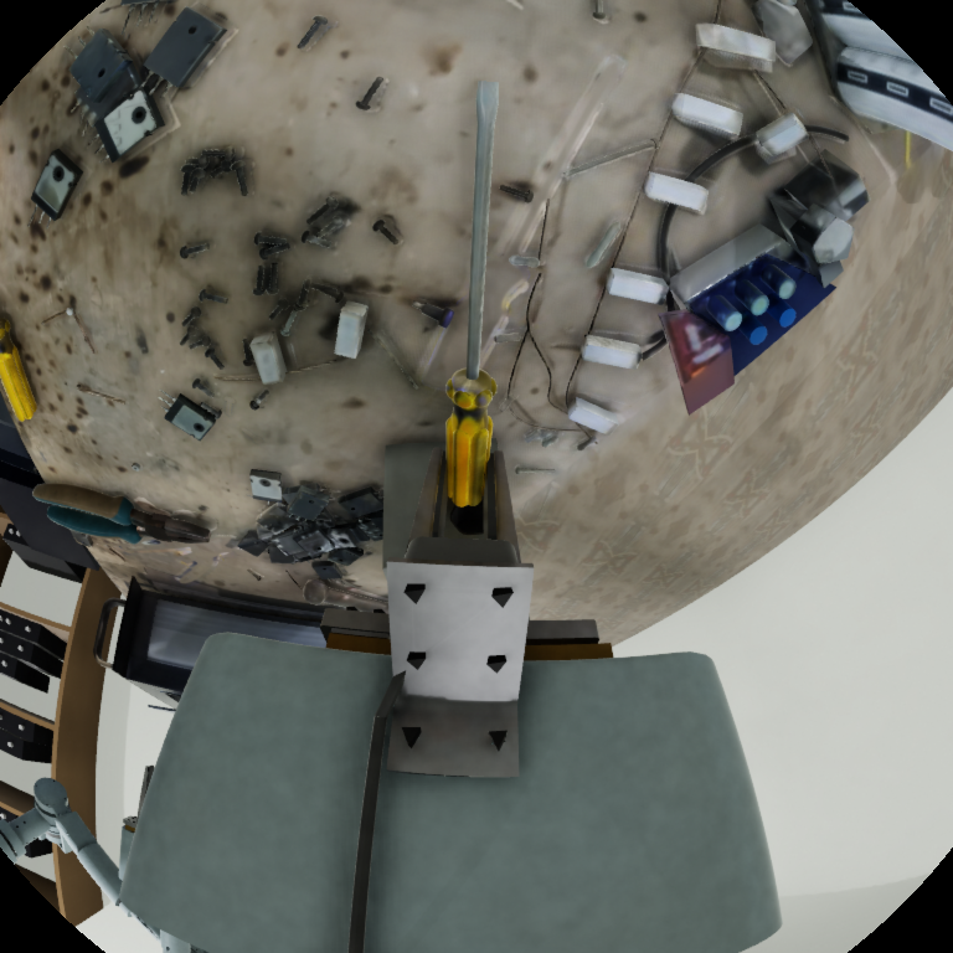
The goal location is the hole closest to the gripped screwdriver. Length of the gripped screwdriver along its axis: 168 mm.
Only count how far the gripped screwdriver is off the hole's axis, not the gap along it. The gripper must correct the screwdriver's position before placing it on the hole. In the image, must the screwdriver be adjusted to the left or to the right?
To the right
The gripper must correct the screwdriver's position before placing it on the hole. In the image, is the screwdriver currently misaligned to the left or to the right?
To the left
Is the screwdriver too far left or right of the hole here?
left
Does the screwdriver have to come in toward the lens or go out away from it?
in
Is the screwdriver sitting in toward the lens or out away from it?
out
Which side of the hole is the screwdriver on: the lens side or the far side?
the far side
